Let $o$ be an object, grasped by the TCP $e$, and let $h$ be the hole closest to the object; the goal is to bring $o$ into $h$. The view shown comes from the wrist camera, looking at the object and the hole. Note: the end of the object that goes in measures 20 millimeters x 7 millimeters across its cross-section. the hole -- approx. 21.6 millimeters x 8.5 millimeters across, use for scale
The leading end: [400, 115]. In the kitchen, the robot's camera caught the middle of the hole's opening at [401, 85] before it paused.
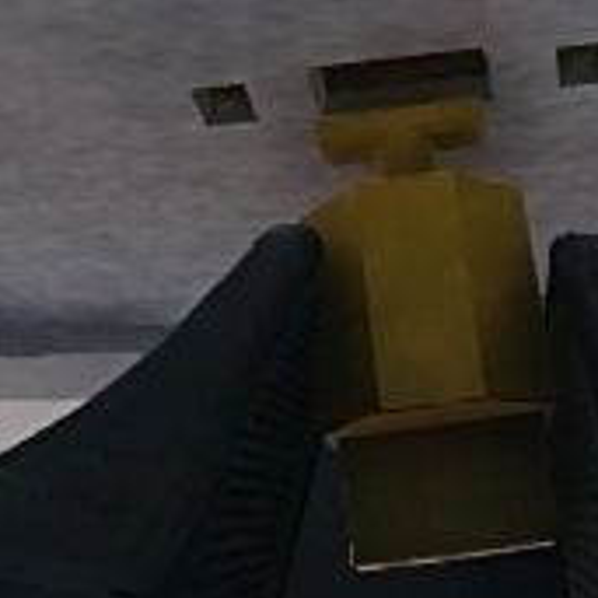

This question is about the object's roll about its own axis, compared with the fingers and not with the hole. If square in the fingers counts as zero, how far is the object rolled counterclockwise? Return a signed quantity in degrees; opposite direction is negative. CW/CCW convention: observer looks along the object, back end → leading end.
+3.7

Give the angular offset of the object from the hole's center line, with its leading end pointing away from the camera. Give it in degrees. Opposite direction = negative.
-13.5

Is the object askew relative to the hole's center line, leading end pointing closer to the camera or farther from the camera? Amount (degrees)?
13.5° closer

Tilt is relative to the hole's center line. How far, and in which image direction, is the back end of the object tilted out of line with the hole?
7.6° to the right

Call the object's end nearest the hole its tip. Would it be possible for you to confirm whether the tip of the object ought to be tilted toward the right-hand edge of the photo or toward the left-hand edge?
It ought to be tilted toward the right-hand edge.
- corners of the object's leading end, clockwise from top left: [314, 113], [481, 89], [482, 116], [323, 139]
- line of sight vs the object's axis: 62.5°
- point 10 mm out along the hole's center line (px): [399, 148]
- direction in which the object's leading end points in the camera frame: [-0.13, -0.85, 0.51]
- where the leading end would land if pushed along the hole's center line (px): [400, 86]
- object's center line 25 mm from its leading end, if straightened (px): [396, 290]
